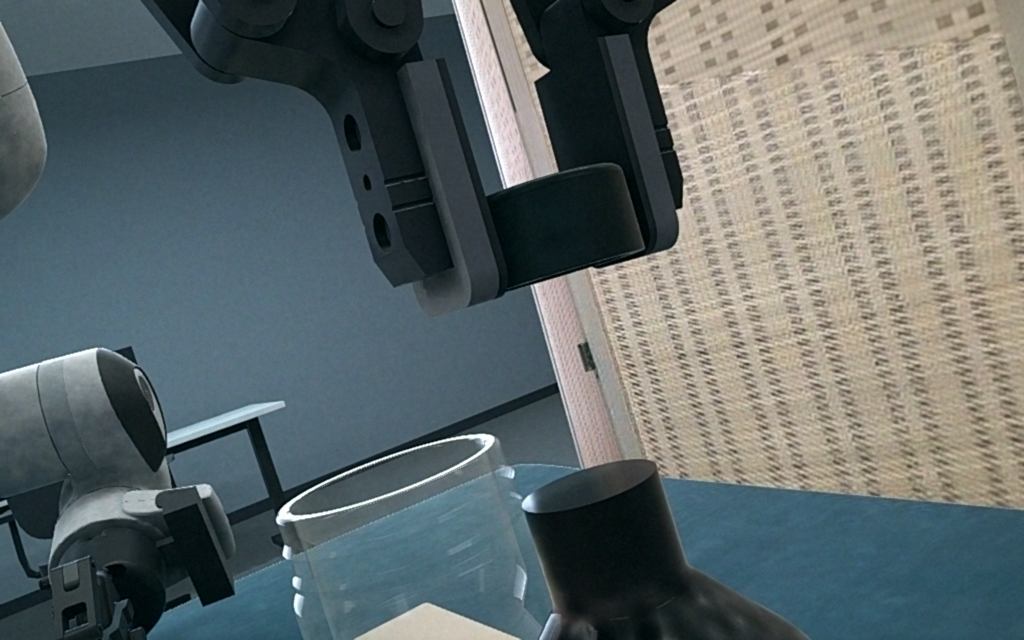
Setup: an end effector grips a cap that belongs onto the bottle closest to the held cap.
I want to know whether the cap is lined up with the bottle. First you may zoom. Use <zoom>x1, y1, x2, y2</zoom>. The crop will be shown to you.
<zoom>420, 170, 890, 640</zoom>
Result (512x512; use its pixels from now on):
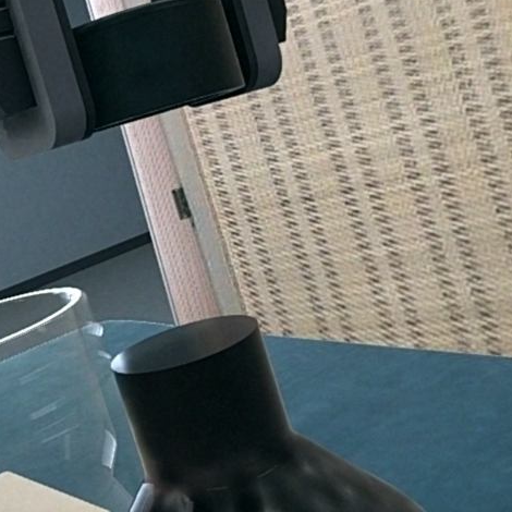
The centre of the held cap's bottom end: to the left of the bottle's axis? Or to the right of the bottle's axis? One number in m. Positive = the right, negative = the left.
0.0063
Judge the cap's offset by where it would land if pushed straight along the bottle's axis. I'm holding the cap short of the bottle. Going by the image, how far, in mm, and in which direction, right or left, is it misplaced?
6.3 mm, right
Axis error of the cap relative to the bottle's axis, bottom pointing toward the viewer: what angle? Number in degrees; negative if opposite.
2
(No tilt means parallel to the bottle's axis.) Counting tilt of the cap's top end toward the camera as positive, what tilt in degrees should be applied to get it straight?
2°
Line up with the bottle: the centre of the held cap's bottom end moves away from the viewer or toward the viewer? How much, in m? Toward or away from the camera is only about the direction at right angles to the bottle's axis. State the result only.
0.0010 m toward
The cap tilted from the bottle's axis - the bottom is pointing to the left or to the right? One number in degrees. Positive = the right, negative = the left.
-1
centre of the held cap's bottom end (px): [153, 113]
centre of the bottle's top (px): [183, 342]
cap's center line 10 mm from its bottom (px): [134, 52]
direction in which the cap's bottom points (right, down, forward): [0.29, 0.96, 0.01]
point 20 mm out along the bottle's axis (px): [145, 221]
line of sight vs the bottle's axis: 76°
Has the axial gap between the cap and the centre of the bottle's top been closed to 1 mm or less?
no
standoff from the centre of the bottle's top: 0.0356 m
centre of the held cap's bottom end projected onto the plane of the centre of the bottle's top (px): [221, 329]
